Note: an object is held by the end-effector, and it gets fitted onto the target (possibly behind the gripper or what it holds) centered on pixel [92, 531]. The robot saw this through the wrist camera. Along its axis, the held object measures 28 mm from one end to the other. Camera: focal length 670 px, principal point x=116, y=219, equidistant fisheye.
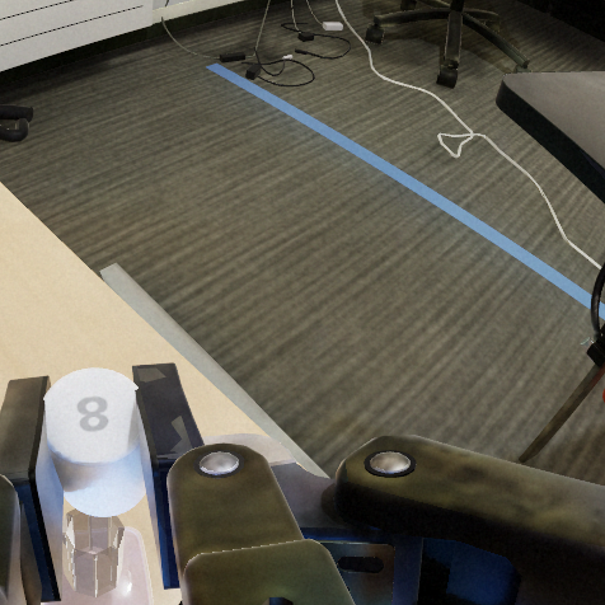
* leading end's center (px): x=104, y=473
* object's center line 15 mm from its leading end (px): x=98, y=444
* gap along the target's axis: 16 mm
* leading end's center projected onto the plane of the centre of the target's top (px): x=104, y=509
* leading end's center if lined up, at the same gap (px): x=90, y=496
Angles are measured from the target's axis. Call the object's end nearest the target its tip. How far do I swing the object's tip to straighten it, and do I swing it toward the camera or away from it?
9°, toward the camera
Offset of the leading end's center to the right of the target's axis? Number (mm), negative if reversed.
3
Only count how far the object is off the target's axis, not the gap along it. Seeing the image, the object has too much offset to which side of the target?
The right
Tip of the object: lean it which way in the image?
Left
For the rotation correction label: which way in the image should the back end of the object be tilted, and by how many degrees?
Right, 4°
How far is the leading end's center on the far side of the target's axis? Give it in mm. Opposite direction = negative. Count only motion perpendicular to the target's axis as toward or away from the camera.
5
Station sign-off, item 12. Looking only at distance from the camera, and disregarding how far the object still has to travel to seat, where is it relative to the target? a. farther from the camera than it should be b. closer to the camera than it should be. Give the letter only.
a
